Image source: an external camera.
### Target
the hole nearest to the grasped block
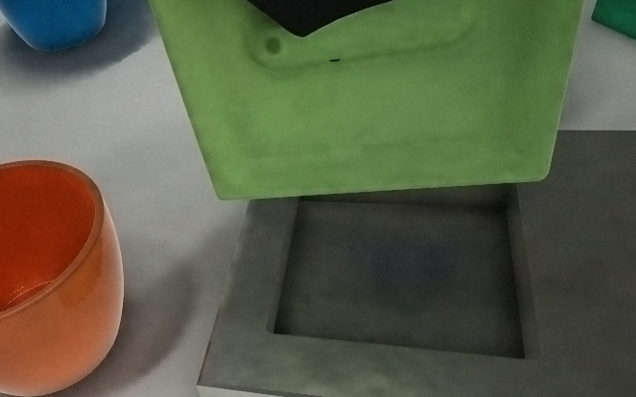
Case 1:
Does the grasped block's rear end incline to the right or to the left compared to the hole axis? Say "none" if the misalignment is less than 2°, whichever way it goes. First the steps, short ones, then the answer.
Lower end at (372, 103)
10 mm back along its center line: (368, 57)
If it were straight, that would be at (375, 56)
The difference has a component of 6.5 px to the left
At about 5.59 px/mm, that's 6.5 / 5.59 = 1.2 mm
Its rear end leans asin(1.2 / 10) = 7° that way, so its lower end points to the right
=> left

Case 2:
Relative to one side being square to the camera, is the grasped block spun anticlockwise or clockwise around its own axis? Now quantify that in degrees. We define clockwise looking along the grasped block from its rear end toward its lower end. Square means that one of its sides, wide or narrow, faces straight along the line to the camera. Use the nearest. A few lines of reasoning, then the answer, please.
Across its lower end, its midline runs from (240, 119) to (528, 86)
Square to the camera, that would run from (238, 126) to (526, 78)
So it's rolled about 5° clockwise
=> 5° clockwise

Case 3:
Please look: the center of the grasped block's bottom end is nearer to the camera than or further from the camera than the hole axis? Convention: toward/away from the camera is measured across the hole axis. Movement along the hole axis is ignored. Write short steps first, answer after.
Lower end at (372, 103), hole at (398, 250)
Gap along the axis ≈ 37.4 mm
Pushed straight in, it lands at (364, 237)
Its miss has a component of 10.7 px further from the camera
Scale that way ≈ 2.96 px/mm
Offset = 10.7 / 2.96 = 3.6 mm
=> further

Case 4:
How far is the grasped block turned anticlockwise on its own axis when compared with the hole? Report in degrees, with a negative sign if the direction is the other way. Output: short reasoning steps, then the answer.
Across its lower end, its midline runs from (240, 119) to (528, 86)
Matched to the hole, that would run from (240, 117) to (528, 87)
So it's rolled about 1° anticlockwise
=> 1

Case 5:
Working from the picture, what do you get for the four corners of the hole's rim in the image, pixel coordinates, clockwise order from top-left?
(297, 173), (517, 178), (541, 360), (262, 332)

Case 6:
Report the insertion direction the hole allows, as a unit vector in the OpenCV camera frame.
[0.16, 0.63, 0.76]

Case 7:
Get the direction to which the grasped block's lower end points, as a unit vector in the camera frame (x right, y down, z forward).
[0.27, 0.62, 0.74]

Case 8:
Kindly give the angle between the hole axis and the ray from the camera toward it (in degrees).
44
